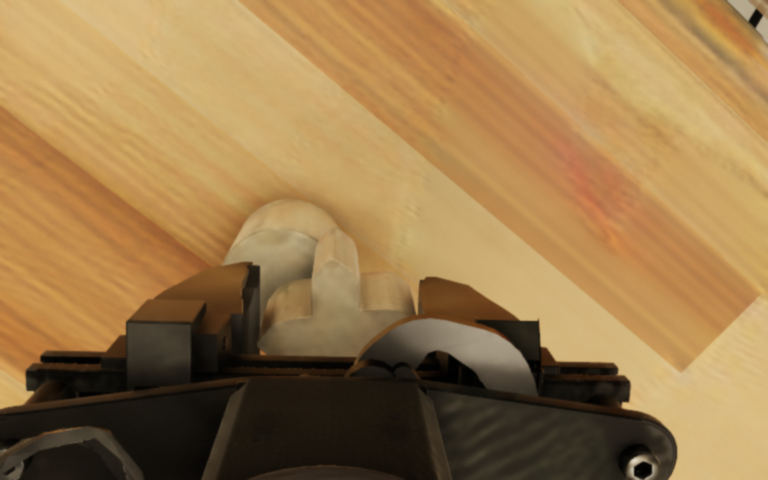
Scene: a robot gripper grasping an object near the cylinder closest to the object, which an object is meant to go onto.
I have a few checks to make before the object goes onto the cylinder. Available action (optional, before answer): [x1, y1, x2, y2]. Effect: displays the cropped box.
[200, 50, 630, 480]
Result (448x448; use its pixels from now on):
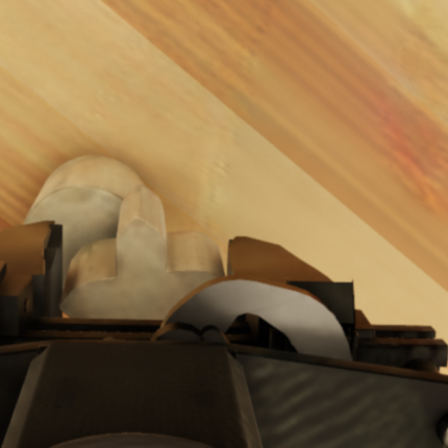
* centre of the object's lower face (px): (145, 255)
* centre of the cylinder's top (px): (83, 246)
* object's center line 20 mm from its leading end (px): (144, 289)
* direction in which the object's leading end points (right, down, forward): [-0.04, -0.28, 0.96]
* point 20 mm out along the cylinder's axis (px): (74, 278)
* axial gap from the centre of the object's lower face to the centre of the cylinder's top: 0.0022 m
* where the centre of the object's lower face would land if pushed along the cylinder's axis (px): (145, 252)
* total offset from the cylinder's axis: 0.0139 m
